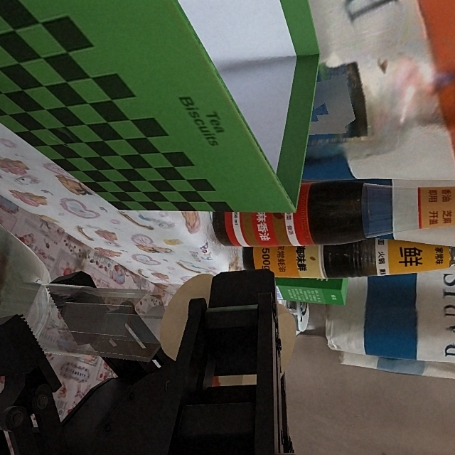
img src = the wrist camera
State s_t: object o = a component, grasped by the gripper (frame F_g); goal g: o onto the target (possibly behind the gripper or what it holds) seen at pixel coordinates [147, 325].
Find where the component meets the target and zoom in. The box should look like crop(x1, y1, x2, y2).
crop(80, 200, 270, 390)
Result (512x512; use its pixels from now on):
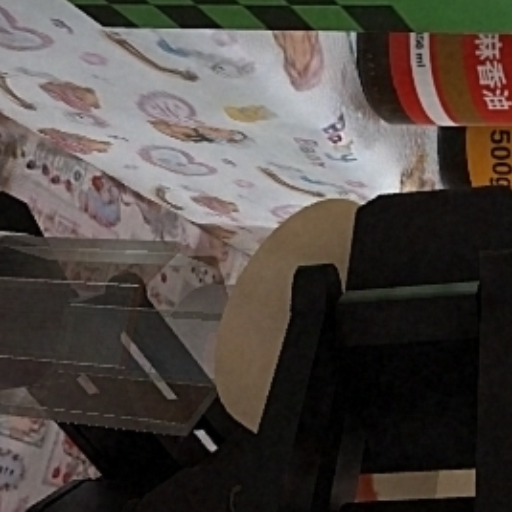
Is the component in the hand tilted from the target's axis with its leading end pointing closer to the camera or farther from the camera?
Farther
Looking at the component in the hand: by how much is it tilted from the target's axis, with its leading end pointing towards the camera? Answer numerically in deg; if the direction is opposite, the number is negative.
-9
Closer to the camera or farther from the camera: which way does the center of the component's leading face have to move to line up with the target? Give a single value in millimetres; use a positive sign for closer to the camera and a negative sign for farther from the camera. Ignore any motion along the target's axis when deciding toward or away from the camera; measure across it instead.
+3.6
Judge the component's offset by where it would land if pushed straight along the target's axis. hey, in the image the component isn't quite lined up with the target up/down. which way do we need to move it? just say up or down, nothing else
down
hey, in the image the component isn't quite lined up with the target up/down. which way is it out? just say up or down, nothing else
up
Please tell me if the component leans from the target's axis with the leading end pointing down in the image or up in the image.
Up
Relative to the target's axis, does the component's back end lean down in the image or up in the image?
Down
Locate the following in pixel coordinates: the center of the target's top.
(181, 338)
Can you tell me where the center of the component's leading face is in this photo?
(305, 312)
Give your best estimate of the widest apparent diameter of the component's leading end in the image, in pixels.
249
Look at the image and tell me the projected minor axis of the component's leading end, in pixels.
138
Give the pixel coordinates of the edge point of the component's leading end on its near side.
(227, 298)
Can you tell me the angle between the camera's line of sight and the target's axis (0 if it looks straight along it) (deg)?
56
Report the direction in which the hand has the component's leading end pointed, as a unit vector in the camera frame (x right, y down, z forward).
[-0.77, -0.27, 0.58]
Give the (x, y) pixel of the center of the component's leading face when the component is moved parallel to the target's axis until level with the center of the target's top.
(201, 306)
